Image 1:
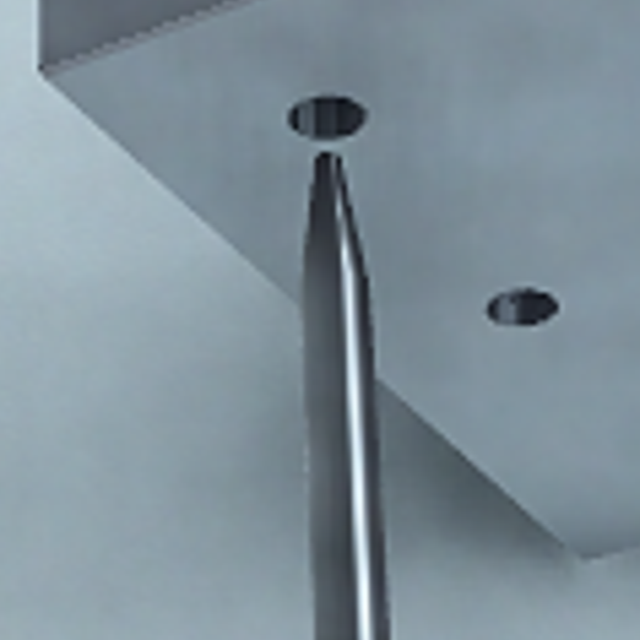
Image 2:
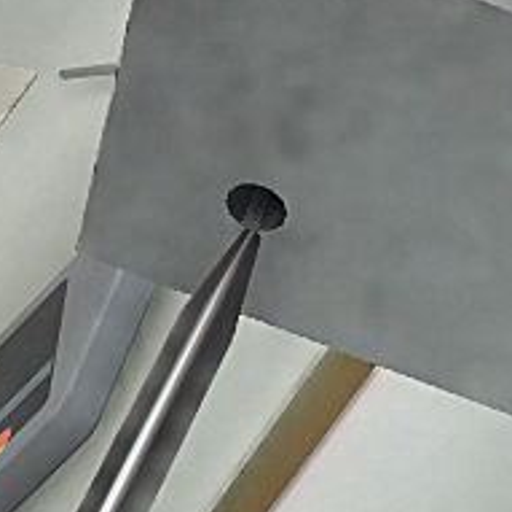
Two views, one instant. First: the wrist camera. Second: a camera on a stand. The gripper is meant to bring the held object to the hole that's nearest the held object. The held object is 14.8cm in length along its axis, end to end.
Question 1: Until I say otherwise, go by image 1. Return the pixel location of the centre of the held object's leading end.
[327, 160]

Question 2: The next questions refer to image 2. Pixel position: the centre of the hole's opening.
[256, 207]

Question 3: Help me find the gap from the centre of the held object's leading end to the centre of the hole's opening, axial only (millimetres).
3

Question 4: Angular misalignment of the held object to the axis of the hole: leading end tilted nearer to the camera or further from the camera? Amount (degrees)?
3 degrees further

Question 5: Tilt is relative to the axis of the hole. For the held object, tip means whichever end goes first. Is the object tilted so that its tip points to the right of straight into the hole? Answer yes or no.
yes

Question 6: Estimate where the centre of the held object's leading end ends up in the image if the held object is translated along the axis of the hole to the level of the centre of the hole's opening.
[260, 212]

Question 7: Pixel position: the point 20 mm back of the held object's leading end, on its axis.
[168, 402]

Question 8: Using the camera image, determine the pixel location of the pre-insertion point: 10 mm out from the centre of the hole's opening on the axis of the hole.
[224, 291]

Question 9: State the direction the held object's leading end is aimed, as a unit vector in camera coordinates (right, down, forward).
[0.31, -0.71, 0.63]

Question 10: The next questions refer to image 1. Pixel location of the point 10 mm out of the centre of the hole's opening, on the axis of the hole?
[332, 242]

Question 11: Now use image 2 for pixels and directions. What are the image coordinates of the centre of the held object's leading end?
[251, 237]

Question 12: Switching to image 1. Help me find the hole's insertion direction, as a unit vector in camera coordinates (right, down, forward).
[-0.01, -0.79, 0.61]

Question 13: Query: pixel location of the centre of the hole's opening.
[327, 117]

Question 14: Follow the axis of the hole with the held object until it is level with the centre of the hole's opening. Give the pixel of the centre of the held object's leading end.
[326, 122]

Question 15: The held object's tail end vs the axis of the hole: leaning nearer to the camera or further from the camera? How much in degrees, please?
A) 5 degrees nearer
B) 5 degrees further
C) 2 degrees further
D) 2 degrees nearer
A

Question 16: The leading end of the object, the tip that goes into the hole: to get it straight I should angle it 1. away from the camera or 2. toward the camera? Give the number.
2
